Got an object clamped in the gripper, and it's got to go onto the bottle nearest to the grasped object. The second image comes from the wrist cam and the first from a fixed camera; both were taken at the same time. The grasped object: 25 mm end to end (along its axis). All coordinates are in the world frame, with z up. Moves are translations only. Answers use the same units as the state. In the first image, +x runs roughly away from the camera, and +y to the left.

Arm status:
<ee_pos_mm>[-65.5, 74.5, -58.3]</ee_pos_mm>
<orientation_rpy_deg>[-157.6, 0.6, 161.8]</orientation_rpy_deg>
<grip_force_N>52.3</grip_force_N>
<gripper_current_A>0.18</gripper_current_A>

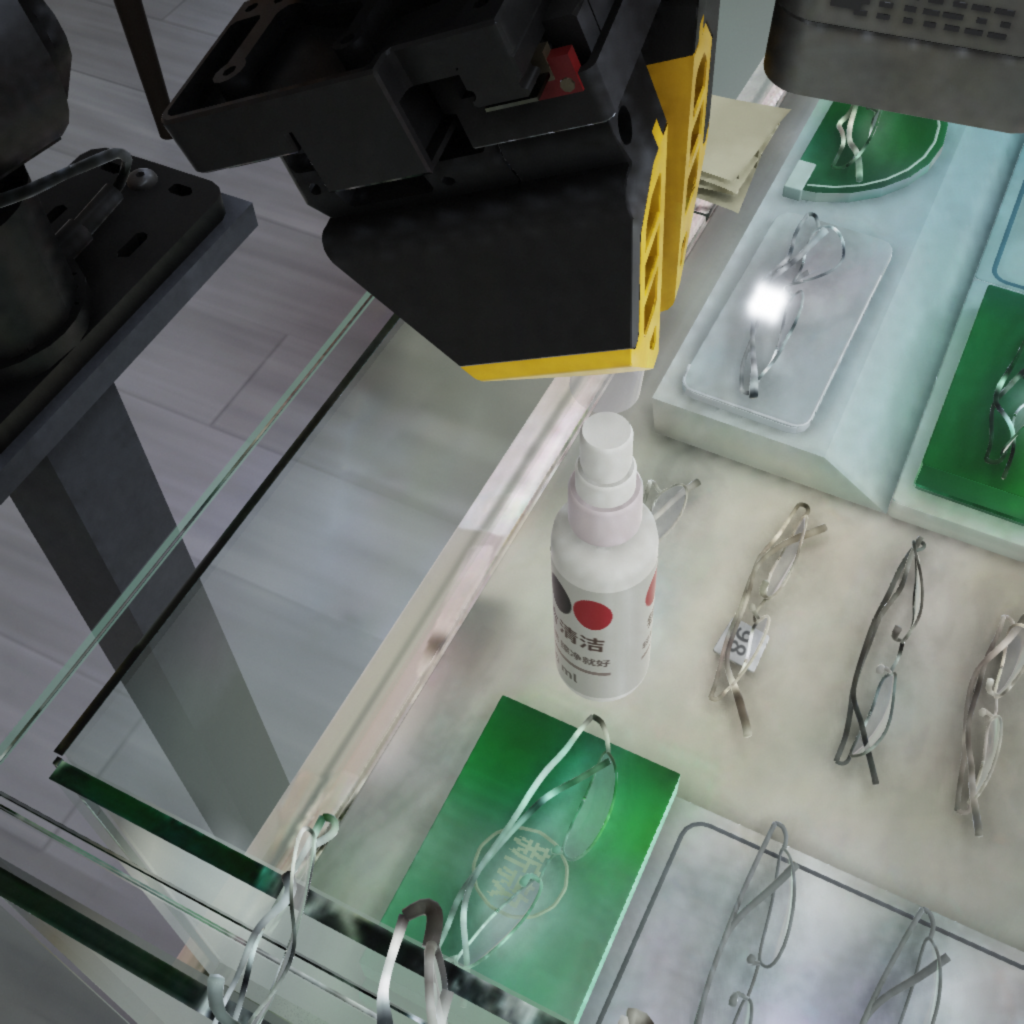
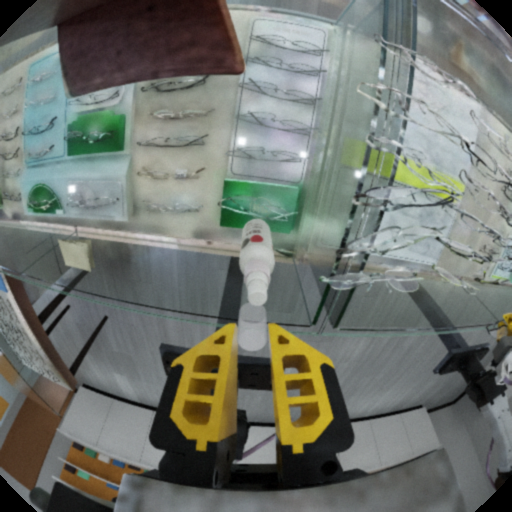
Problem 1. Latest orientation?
[-157.6, 0.6, 161.8]

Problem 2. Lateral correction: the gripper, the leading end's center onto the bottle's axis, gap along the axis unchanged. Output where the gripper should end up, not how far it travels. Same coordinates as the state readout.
[-68.6, 74.1, -58.3]
